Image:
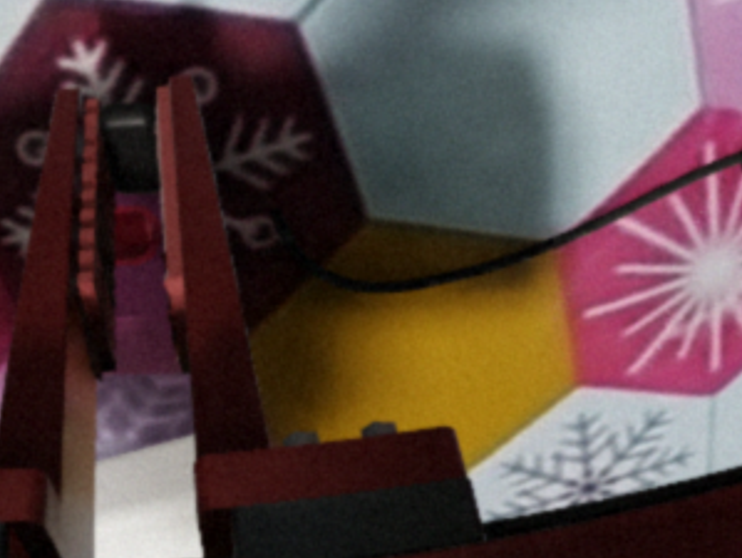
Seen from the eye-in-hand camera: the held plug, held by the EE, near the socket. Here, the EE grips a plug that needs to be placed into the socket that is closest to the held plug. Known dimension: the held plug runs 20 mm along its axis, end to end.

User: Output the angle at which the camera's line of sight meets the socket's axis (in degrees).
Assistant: 35.4

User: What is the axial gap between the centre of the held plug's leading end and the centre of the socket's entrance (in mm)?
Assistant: 11

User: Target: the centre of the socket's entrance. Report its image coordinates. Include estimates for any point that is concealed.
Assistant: (114, 236)

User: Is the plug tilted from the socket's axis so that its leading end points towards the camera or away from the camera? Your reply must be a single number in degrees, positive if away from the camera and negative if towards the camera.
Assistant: -2.4

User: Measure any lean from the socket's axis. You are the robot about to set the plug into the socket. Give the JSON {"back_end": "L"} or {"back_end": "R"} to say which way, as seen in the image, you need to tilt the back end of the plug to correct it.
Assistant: {"back_end": "L"}

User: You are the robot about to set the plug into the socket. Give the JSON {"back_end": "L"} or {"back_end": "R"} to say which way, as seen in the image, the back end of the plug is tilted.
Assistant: {"back_end": "R"}

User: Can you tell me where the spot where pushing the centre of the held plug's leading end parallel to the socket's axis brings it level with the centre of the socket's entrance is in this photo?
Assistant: (153, 218)

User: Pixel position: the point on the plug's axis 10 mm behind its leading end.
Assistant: (133, 148)

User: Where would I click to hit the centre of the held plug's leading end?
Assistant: (140, 186)
